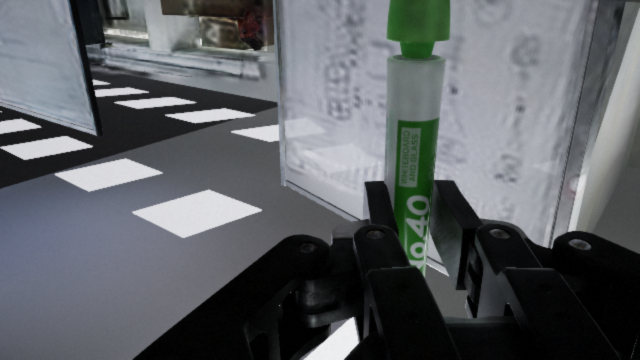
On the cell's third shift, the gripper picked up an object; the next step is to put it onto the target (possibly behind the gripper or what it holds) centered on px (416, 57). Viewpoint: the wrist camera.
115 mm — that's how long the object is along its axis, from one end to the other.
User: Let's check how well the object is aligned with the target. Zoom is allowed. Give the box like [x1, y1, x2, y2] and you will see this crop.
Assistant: [330, 20, 460, 150]
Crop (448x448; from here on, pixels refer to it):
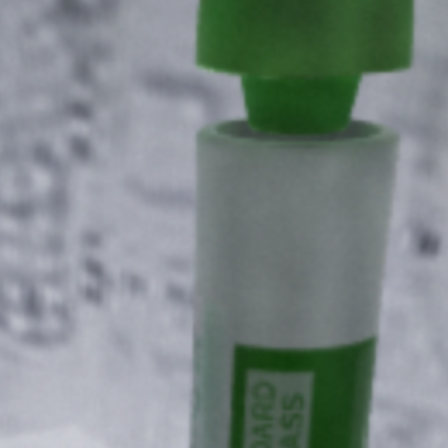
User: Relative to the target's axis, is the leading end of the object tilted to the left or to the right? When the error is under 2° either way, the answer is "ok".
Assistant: ok
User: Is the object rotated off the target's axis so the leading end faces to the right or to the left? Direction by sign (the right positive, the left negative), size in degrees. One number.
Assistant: 0.1
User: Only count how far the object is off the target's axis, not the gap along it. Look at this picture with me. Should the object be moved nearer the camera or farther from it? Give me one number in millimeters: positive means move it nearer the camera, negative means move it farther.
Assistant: +3.4 mm
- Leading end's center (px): (297, 128)
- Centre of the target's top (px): (297, 129)
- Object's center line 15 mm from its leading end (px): (287, 290)
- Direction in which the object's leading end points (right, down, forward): [-0.02, -0.92, -0.39]
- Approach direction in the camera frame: [-0.02, -0.92, -0.39]
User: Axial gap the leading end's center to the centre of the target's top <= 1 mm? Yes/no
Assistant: Yes
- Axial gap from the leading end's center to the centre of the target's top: 0.4 mm
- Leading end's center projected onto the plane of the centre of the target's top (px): (297, 123)
